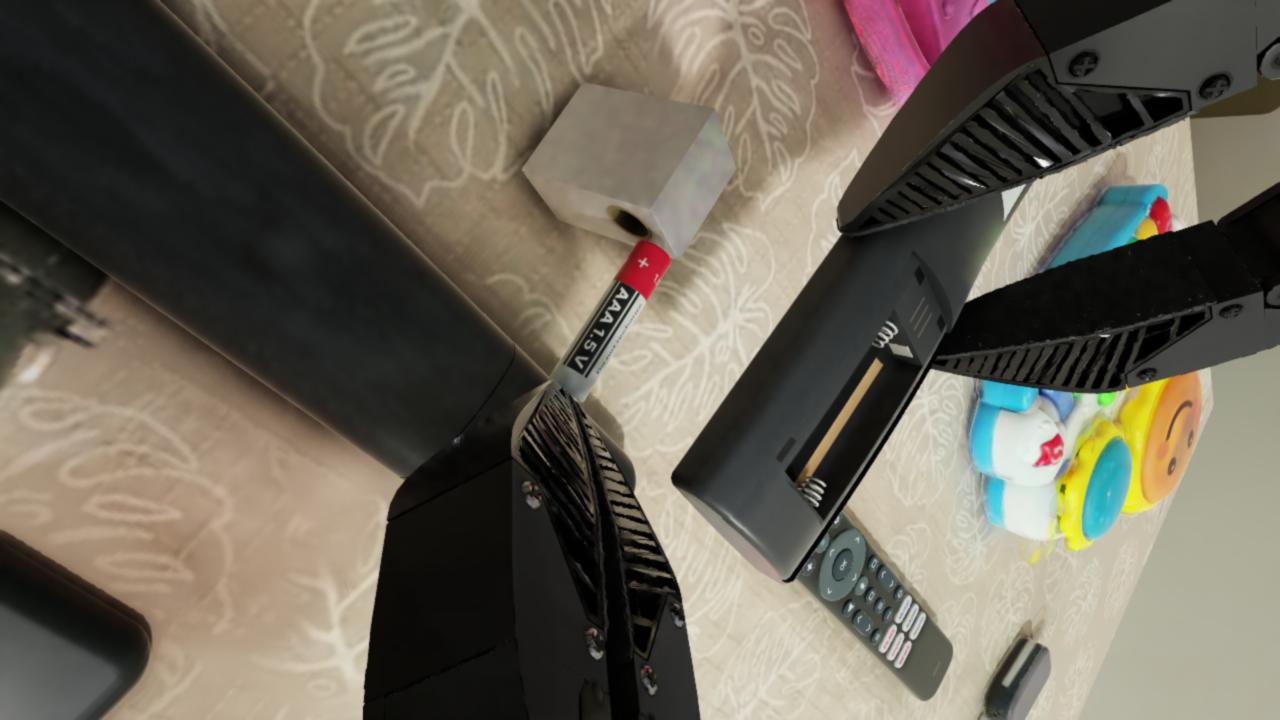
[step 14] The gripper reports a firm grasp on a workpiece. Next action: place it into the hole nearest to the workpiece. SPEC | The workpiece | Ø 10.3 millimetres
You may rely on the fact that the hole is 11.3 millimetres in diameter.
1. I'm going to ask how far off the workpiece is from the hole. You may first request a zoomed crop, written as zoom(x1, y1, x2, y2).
zoom(550, 140, 780, 370)
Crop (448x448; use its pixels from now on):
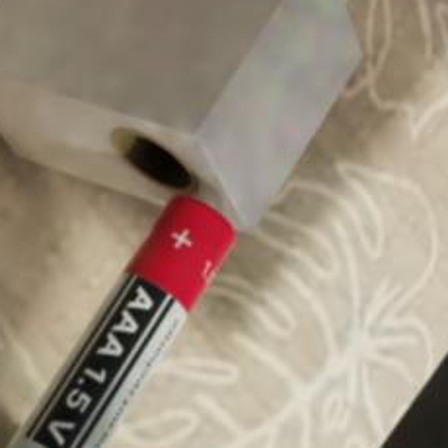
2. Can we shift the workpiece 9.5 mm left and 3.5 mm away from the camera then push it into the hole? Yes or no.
Yes. It's already straight, so go ahead.
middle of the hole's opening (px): (154, 161)
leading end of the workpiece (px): (208, 210)
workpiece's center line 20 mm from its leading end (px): (129, 333)
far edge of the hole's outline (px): (147, 175)
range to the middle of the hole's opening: 18.8 cm
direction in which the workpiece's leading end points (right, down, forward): [0.51, -0.83, 0.22]
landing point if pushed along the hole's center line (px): (219, 193)
